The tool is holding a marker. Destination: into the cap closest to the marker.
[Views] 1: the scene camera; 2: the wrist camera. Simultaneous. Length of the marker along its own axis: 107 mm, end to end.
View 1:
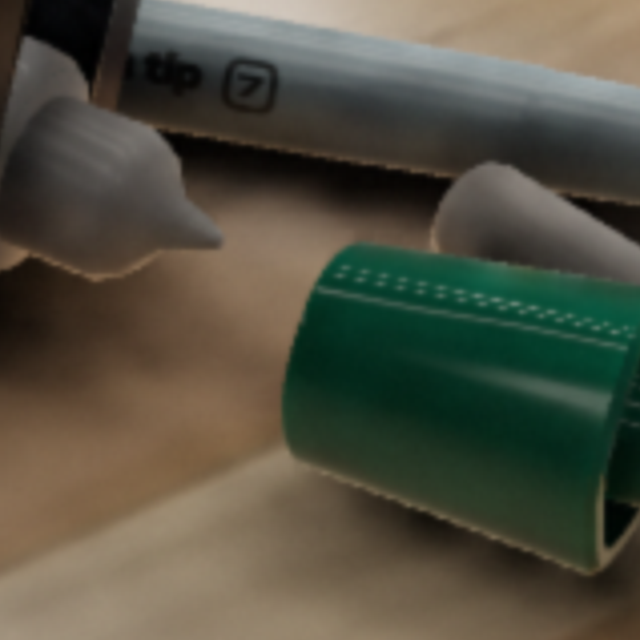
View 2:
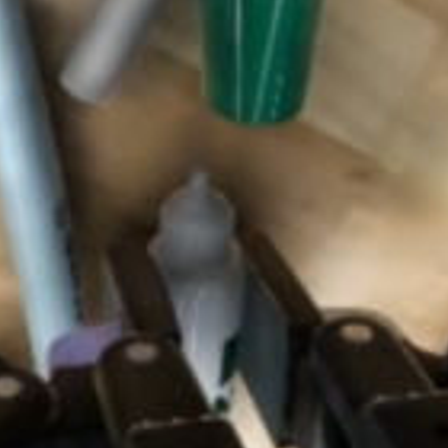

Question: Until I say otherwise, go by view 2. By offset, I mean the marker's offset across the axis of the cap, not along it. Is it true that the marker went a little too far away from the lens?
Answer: No
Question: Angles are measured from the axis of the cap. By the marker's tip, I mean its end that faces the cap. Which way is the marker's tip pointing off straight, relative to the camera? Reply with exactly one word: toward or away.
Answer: away
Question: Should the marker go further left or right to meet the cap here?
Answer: right
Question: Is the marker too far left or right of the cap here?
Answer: left
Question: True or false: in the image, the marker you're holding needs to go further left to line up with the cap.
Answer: False
